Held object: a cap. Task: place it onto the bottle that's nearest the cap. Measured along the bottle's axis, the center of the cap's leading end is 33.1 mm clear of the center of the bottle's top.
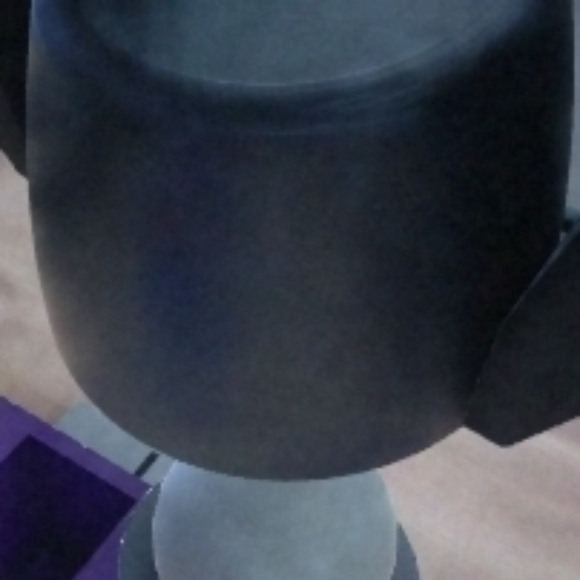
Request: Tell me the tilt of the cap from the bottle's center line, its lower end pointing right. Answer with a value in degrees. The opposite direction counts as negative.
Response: +4
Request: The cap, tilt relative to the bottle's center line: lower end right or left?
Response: right
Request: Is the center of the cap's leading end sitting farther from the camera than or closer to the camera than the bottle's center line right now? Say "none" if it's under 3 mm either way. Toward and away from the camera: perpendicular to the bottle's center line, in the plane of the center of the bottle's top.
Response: none
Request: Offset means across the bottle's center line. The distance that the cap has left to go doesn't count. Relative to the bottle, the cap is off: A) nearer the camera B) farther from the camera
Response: B
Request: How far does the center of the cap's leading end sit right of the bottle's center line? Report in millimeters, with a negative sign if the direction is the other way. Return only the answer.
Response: -4.0
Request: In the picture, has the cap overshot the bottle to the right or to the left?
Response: It has overshot to the left.
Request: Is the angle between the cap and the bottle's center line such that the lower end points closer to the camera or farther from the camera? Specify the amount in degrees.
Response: 10° farther
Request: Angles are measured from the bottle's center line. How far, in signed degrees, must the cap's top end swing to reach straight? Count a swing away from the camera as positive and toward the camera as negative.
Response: +10°
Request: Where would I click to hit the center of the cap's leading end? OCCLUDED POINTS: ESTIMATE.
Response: (283, 257)
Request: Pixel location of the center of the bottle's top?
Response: (284, 468)
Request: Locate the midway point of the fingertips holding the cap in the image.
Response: (289, 255)
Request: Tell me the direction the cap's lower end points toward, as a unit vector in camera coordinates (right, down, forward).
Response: [0.13, 0.46, 0.88]
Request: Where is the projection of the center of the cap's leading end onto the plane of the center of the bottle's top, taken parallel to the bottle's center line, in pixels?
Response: (254, 454)
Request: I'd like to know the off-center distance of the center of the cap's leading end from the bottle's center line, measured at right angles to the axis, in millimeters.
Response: 4.2
